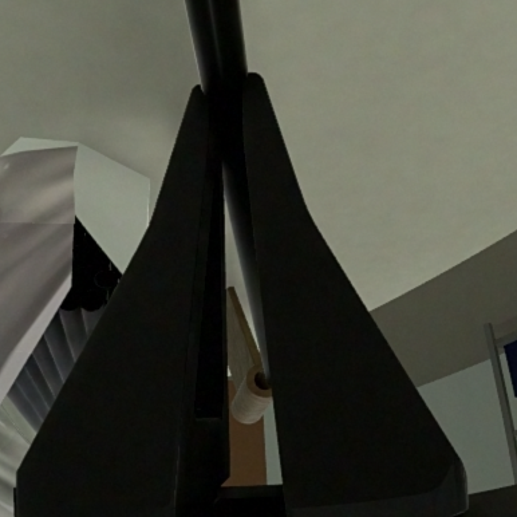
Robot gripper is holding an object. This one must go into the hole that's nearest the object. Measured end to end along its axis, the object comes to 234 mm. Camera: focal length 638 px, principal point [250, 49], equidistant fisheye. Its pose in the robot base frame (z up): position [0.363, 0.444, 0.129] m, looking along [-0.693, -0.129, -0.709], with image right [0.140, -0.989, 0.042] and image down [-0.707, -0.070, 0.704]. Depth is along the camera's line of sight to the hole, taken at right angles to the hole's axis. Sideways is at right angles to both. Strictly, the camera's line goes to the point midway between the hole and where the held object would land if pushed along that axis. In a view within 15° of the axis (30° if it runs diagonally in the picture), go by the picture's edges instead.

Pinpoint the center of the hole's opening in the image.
[265, 379]
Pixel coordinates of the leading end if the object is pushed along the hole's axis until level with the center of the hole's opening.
[272, 382]
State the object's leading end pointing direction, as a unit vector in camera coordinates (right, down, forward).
[0.08, 0.70, 0.71]
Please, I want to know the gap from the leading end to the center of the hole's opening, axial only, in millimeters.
8.0 mm
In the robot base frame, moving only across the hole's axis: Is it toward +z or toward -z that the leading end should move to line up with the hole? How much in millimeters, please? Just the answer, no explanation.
-z, 1.4 mm
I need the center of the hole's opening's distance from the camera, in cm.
30.3 cm
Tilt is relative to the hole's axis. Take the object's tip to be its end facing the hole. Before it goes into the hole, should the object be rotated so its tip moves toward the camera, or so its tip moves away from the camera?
It should be rotated so its tip moves toward the camera.
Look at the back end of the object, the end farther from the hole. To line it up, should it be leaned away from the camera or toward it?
Away
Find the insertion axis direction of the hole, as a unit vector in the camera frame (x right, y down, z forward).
[-0.14, 0.71, 0.69]
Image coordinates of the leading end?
[276, 378]
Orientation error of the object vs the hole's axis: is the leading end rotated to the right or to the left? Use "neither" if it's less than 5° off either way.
Right
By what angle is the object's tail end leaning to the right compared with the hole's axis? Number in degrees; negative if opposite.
-10.2
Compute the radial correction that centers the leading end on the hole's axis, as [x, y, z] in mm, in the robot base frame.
[0.0, 3.5, -1.4]
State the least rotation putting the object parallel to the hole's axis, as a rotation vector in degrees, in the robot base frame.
[0, 1, -13]
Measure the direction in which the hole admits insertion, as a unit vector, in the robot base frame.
[-1.00, 0.00, 0.00]
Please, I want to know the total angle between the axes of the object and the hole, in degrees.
12.7°
